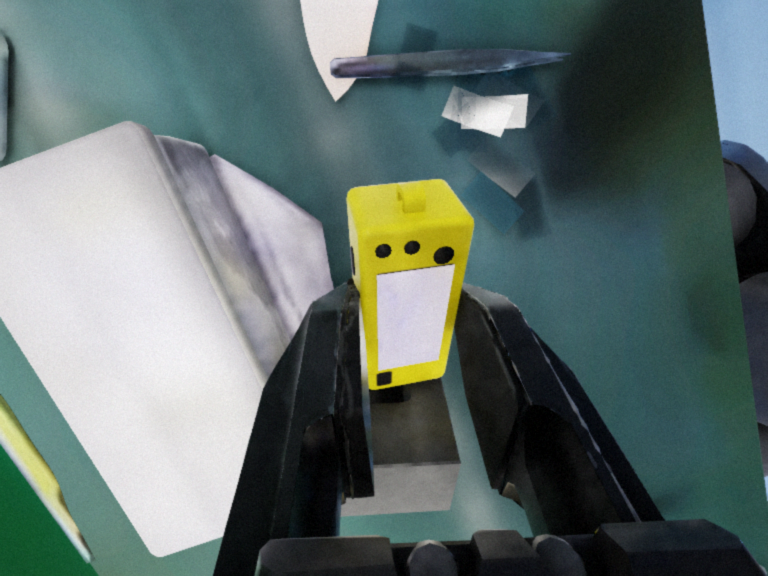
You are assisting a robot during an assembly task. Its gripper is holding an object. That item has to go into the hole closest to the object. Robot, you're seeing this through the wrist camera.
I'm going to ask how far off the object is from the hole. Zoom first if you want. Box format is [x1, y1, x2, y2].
[240, 50, 620, 430]
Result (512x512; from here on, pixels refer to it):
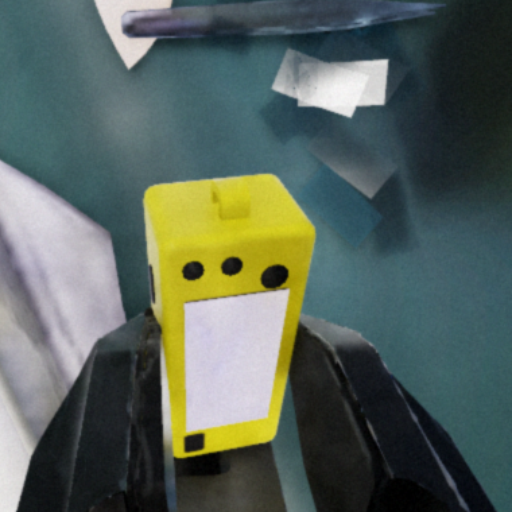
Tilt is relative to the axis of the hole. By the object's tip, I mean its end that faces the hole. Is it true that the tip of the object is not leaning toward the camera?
Yes
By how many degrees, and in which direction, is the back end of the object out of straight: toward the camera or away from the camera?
7°, toward the camera
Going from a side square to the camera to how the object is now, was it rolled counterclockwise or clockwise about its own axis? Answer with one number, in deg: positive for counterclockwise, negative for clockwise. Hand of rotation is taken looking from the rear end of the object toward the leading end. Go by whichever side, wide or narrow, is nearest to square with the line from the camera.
+16
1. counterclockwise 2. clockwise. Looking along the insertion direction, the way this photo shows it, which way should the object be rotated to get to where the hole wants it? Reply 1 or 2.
2
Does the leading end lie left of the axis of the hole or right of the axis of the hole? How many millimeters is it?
11.0 mm right
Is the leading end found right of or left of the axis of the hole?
Right
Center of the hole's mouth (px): [172, 439]
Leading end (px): [214, 418]
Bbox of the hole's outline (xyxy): [114, 404, 231, 479]
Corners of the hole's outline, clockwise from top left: [121, 408], [221, 404], [231, 474], [114, 479]
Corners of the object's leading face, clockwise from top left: [159, 396], [251, 380], [275, 442], [172, 462]
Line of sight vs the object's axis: 36°
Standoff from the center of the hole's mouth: 8.4 mm
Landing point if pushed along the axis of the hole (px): [214, 440]
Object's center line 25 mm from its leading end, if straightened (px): [217, 341]
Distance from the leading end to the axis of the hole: 11.0 mm
